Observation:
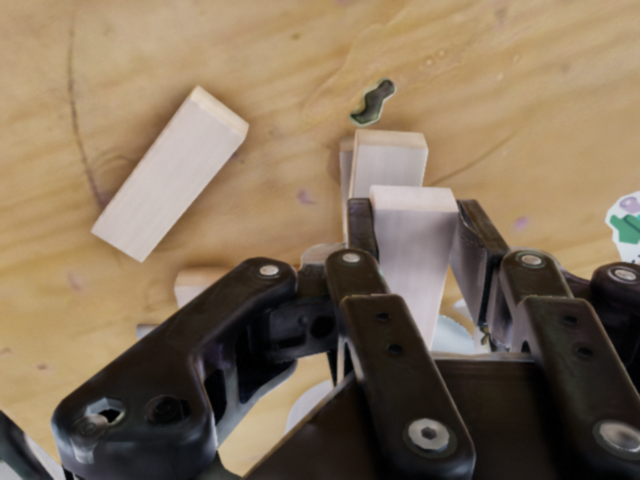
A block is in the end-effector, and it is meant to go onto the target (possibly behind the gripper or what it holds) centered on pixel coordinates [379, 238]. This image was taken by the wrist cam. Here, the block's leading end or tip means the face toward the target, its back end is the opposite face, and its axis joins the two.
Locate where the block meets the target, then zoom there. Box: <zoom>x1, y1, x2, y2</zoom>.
<zoom>230, 90, 590, 450</zoom>
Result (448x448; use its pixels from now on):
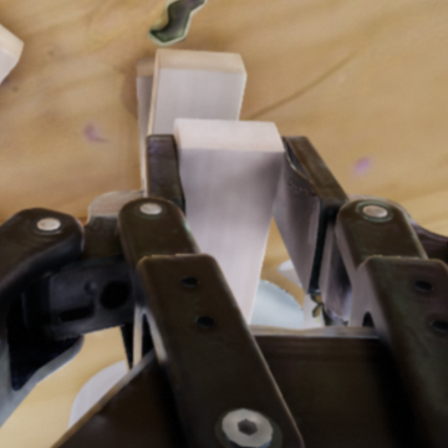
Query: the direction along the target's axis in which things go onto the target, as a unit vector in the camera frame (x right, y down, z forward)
[0.02, -0.56, 0.83]
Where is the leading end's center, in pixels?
[206, 240]
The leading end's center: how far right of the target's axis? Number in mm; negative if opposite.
3.8
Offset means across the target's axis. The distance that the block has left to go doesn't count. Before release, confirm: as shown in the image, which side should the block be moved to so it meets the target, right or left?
Left
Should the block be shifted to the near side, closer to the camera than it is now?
Yes
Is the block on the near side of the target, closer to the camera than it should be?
No
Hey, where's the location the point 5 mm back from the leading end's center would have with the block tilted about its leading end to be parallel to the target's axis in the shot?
[208, 251]
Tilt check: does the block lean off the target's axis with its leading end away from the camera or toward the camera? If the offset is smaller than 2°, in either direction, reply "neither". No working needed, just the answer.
neither
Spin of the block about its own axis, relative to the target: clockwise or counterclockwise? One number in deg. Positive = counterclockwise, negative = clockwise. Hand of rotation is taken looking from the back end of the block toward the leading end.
1
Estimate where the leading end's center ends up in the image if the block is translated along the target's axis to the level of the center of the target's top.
[199, 188]
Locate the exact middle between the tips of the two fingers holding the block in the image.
[221, 171]
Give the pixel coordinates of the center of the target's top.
[186, 185]
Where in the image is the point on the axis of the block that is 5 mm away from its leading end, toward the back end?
[209, 252]
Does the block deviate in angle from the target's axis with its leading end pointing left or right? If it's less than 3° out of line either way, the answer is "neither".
neither
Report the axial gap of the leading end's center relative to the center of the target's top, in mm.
25.2 mm
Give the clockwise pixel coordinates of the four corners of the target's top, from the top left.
[157, 66], [248, 72], [209, 281], [134, 277]
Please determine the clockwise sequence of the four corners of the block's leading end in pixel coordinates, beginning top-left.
[174, 117], [274, 120], [232, 338], [152, 335]
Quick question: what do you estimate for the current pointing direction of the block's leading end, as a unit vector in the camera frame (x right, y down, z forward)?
[0.01, -0.56, 0.83]
